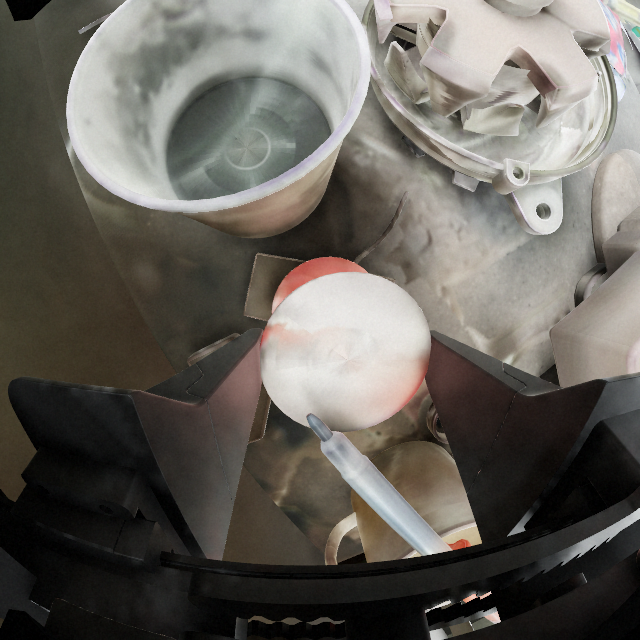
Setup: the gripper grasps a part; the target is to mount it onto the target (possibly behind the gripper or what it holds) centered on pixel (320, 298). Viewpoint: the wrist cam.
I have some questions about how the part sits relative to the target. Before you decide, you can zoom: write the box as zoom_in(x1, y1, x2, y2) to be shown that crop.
zoom_in(180, 180, 430, 430)
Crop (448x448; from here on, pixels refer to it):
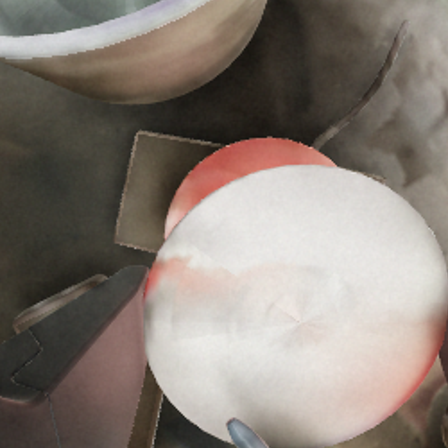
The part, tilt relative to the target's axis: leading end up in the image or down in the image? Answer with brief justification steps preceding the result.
Leading end at (264, 235)
50 mm back along its center line: (285, 294)
If it were straight, that would be at (290, 272)
The difference has a component of 22.9 px down in the image
At about 4.89 px/mm, that's 22.9 / 4.89 = 4.7 mm
Its rear end leans asin(4.7 / 50) = 5° that way, so its leading end points up in the image
Final answer: up
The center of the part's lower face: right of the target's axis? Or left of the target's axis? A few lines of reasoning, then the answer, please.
Leading end at (264, 235), target at (251, 211)
Gap along the axis ≈ 8.4 mm
Pushed straight on, it lands at (261, 231)
Its miss has a component of 10.7 px right
Scale that way ≈ 3.37 px/mm
Offset = 10.7 / 3.37 = 3.2 mm
Final answer: right
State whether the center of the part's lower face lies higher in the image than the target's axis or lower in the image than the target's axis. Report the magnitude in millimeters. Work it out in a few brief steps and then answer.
Leading end at (264, 235), target at (251, 211)
Gap along the axis ≈ 8.4 mm
Pushed straight on, it lands at (261, 231)
Its miss has a component of 19.8 px down in the image
Scale that way ≈ 3.35 px/mm
Offset = 19.8 / 3.35 = 5.9 mm
Final answer: lower, 5.9 mm
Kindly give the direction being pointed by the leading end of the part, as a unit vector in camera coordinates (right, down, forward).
[-0.06, -0.26, 0.96]
